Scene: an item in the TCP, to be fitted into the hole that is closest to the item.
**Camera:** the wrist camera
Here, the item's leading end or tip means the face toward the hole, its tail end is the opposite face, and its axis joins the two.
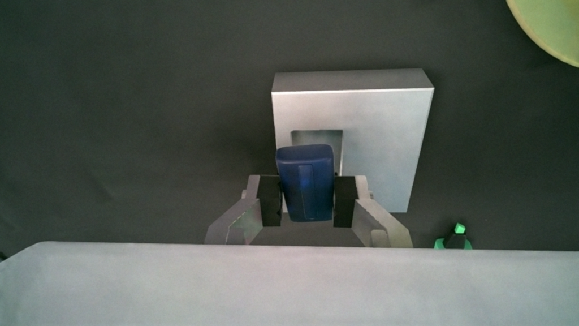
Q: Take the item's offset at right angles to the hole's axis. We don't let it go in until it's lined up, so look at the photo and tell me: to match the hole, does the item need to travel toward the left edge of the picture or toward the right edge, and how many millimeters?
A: Toward the right edge, 5 mm
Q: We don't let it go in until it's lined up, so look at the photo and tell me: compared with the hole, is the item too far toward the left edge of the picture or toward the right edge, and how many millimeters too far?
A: Toward the left edge, 5 mm
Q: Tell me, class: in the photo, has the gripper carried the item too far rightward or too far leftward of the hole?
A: It has carried it too far leftward.
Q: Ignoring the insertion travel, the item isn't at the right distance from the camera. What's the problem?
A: It's too close to the camera.
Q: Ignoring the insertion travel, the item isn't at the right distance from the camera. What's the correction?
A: Move it farther from the camera.
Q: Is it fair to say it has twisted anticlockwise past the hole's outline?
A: Yes
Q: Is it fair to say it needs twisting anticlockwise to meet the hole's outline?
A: No
